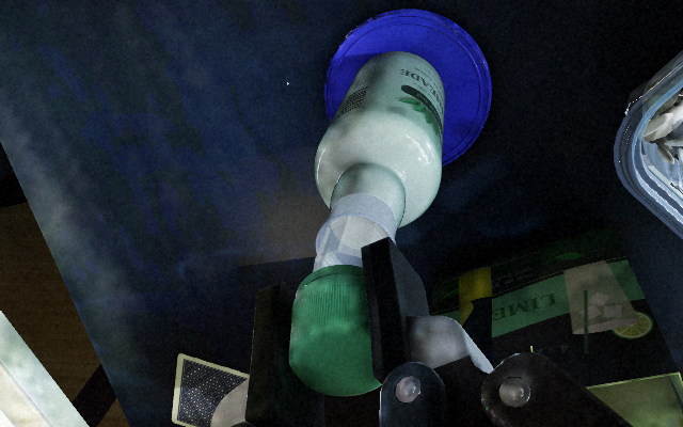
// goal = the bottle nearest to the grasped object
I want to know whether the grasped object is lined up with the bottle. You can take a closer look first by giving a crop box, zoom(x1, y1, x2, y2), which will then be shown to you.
zoom(210, 210, 400, 400)
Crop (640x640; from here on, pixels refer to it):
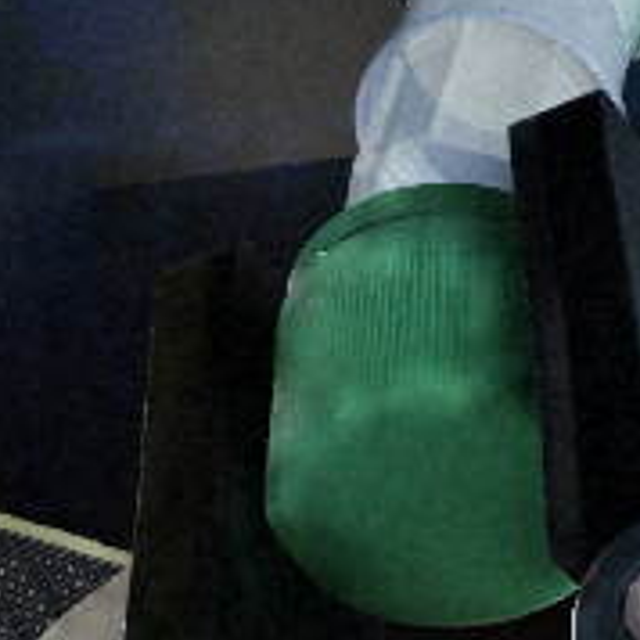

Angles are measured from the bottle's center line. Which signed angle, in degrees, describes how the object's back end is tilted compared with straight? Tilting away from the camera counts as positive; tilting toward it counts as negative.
+2.4°

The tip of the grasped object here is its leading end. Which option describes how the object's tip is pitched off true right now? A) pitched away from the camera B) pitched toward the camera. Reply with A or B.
B

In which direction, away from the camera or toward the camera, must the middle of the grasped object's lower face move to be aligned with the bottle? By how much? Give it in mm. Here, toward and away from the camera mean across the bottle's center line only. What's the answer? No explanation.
away, 0.2 mm

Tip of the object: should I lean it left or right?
Right.

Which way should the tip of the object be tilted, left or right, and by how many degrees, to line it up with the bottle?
Right, 10.3 degrees
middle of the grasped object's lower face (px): [448, 303]
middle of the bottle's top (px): [460, 232]
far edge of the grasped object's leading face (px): [417, 412]
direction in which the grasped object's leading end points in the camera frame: [0.01, -0.58, 0.82]
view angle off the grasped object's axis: 44.2 degrees

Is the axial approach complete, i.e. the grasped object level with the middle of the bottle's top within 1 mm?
no
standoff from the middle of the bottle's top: 9.1 mm
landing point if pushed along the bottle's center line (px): [467, 232]
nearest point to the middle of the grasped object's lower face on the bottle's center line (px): [440, 303]
